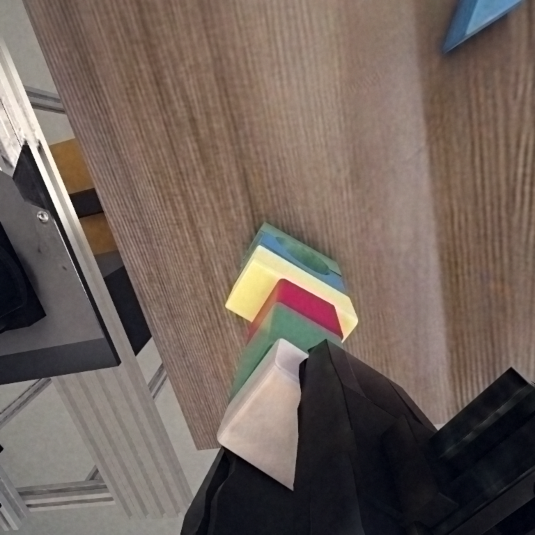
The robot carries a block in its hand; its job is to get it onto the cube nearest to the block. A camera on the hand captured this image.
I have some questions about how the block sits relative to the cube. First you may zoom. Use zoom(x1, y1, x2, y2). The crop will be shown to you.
zoom(170, 275, 430, 535)
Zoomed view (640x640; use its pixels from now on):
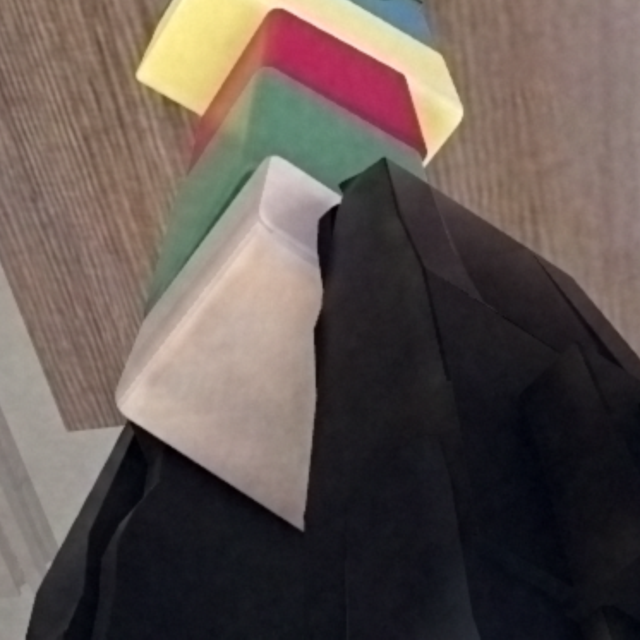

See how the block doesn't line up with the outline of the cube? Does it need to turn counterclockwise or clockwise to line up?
counterclockwise

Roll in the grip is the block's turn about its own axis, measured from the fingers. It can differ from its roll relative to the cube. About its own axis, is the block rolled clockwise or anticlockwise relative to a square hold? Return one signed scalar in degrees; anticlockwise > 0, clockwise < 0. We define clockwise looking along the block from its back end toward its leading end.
1

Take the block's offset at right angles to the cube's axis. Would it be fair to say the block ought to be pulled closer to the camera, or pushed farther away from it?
pushed

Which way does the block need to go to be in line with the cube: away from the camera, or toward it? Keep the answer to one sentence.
It needs to go away from the camera.

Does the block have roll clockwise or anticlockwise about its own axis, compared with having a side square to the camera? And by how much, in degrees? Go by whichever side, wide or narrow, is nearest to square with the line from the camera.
29° clockwise

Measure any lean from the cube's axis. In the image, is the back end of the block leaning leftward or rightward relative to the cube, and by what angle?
Leftward, 4°

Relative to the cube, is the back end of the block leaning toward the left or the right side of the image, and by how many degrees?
Toward the left side, 4 degrees

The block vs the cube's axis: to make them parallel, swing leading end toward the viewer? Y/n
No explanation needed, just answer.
yes
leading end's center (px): [310, 304]
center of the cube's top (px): [292, 304]
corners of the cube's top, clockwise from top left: [249, 160], [462, 279], [330, 431], [133, 327]
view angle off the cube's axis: 41°
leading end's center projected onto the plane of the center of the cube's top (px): [310, 287]
